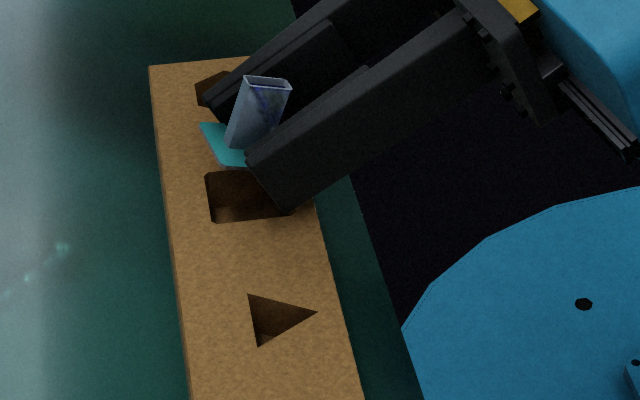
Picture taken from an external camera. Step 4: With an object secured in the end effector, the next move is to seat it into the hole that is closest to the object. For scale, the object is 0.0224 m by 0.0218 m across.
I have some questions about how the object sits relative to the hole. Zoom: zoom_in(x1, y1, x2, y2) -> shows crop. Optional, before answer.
zoom_in(140, 60, 390, 310)
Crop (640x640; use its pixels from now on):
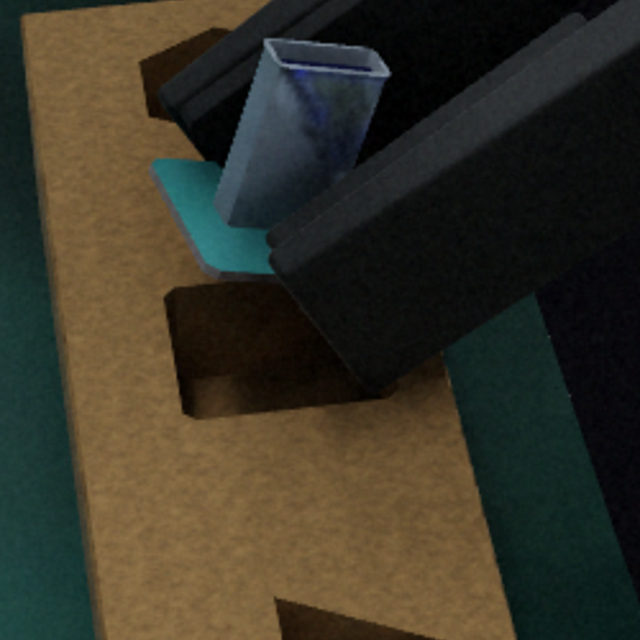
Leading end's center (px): (265, 237)
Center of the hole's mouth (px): (279, 342)
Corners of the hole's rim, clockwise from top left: (161, 288), (369, 266), (401, 397), (184, 421)
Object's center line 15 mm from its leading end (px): (305, 121)
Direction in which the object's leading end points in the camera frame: [-0.31, 0.81, 0.50]
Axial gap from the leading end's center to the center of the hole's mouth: 12.3 mm
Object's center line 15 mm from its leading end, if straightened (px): (260, 126)
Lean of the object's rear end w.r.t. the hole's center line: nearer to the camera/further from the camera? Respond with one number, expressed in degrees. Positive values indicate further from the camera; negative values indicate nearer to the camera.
7
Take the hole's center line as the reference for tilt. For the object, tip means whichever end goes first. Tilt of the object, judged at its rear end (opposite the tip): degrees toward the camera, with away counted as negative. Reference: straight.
-7°
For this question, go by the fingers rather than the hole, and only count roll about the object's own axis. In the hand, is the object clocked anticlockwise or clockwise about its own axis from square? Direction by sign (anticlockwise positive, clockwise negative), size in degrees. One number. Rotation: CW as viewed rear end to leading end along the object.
-5
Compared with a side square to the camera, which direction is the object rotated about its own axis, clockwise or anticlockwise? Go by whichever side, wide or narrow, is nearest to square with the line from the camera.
Anticlockwise
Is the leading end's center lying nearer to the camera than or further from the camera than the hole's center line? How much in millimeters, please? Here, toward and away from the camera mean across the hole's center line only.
3.1 mm further
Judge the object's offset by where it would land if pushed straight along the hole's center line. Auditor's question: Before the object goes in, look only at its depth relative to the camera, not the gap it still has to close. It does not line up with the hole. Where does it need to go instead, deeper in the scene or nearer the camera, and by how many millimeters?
Nearer the camera, 3.1 mm
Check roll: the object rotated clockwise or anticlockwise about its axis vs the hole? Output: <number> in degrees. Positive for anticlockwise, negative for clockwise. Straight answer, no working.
11
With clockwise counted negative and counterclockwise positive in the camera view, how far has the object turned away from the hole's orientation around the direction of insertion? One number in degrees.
+11°
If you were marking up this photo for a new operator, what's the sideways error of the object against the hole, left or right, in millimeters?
Left, 0.9 mm
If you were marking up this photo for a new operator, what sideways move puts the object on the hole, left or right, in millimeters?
Right, 0.9 mm
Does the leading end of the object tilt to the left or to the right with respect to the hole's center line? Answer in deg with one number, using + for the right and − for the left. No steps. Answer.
-19
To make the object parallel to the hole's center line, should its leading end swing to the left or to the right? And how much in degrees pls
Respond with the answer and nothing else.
19° right
